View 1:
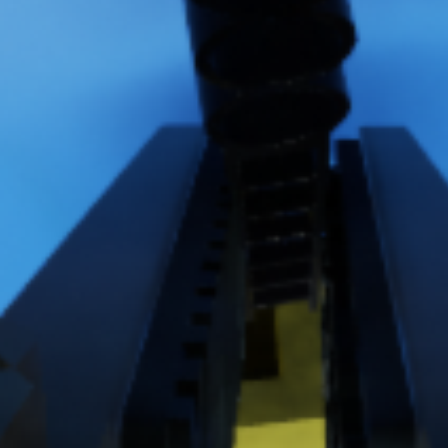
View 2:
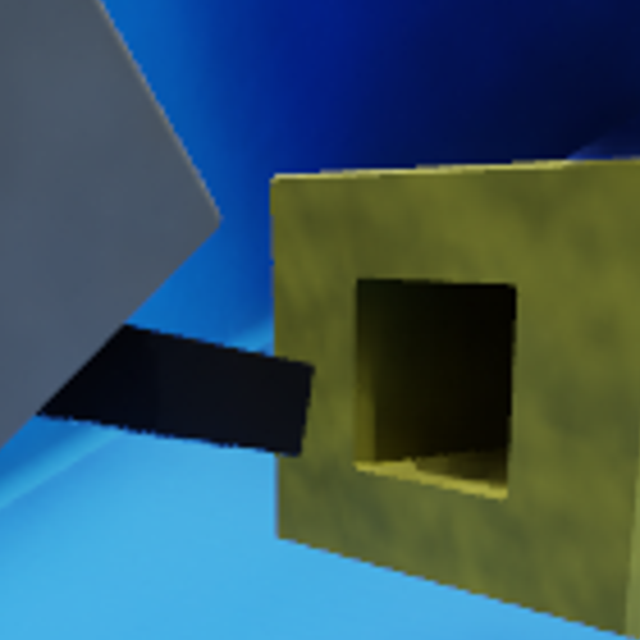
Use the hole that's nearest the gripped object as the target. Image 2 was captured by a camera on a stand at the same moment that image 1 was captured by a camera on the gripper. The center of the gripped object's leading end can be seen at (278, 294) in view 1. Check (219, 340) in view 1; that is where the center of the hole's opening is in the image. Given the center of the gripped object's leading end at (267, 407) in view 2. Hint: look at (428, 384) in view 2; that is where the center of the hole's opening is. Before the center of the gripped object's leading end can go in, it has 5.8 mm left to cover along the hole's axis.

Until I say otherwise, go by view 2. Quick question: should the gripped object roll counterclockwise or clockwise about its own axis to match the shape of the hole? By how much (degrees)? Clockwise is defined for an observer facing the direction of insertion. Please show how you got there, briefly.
Across its leading end, its midline runs from (261, 452) to (273, 362)
Matched to the hole, that would run from (260, 452) to (275, 362)
So it's rolled about 3° counterclockwise
Final answer: 3° clockwise

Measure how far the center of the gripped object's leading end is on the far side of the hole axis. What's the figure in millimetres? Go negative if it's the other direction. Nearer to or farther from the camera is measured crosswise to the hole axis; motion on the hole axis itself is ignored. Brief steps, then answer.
View 2: leading end at (267, 407), hole at (428, 384)
View 1: leading end at (278, 294), hole at (219, 340)
Let g be the gap along the axis, d the offset away from view 2's camera, and s the offset downward in view 2
s ≈ 0.3 mm
In view 2 it looks 8.8 mm out along the axis: 0.77 g + 0.64 d = 8.8
In view 1 it looks 6.6 mm across the axis (right is positive): 0.99 d - 0.11 s = 6.6
Solving: g = 5.9 mm, d = 6.7 mm
Final answer: +6.7

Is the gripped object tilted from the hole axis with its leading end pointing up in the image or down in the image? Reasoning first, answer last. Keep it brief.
Leading end at (267, 407)
10 mm back along its center line: (109, 378)
If it were straight, that would be at (107, 425)
The difference has a component of 46.5 px up in the image
At about 20.54 px/mm, that's 46.5 / 20.54 = 2.3 mm
Its back end leans asin(2.3 / 10) = 13° that way, so its leading end points down in the image
Final answer: Down

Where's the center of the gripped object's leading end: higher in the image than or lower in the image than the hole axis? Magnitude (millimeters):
0.3 mm lower

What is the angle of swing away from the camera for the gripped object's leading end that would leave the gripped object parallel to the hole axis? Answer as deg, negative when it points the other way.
-2

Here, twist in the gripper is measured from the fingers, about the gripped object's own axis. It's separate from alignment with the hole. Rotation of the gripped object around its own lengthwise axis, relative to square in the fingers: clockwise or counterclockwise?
Counterclockwise

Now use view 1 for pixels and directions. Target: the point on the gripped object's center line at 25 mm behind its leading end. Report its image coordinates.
(275, 203)

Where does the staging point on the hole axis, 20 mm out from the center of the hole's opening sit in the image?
(203, 235)

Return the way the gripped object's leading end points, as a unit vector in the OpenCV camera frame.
[0.01, 0.30, 0.95]

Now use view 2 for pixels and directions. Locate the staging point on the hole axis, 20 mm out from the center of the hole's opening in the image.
(95, 420)

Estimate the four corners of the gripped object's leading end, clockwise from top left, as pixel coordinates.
(235, 360), (315, 363), (301, 457), (223, 448)

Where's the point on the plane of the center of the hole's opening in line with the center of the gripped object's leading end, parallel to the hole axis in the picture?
(352, 398)

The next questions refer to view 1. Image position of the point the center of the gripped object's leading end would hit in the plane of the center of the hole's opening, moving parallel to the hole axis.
(280, 322)

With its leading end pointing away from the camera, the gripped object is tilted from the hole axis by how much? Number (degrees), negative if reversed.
+13

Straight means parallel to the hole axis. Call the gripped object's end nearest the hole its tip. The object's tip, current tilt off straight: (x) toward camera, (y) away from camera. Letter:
y

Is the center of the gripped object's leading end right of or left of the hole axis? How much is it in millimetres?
6.6 mm right

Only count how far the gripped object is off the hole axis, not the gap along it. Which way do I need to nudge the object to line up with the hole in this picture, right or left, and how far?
Left, 6.6 mm
